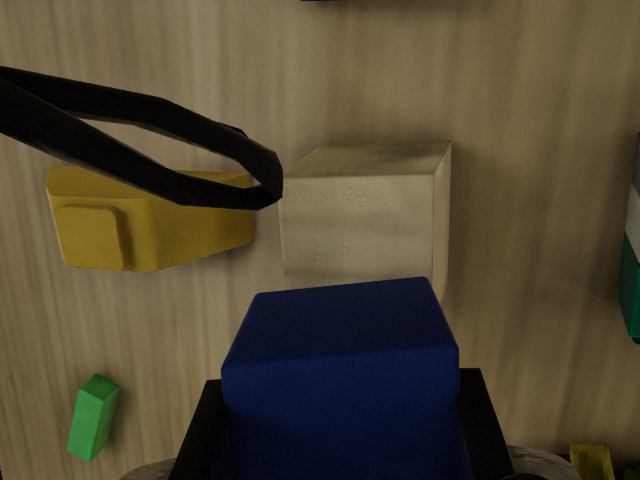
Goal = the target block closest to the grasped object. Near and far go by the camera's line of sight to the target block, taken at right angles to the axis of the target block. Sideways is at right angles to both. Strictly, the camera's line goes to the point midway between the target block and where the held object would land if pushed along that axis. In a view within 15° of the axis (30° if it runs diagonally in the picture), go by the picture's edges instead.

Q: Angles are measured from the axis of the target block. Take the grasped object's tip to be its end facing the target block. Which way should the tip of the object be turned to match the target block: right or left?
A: Right

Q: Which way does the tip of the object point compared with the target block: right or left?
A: Left

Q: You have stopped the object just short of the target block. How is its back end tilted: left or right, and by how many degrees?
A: Right, 8°

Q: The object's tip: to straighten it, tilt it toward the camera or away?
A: Toward, by 13°.

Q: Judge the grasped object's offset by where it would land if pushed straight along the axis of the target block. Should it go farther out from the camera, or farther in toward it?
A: Farther in toward the camera, 13 mm.

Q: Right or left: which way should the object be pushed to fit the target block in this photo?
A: It should be pushed to the left.

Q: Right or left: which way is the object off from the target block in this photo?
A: It's off to the right.

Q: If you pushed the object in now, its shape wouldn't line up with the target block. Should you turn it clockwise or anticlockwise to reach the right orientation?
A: Turn it clockwise.

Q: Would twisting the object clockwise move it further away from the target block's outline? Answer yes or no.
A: No

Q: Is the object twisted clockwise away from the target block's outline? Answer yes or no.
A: No
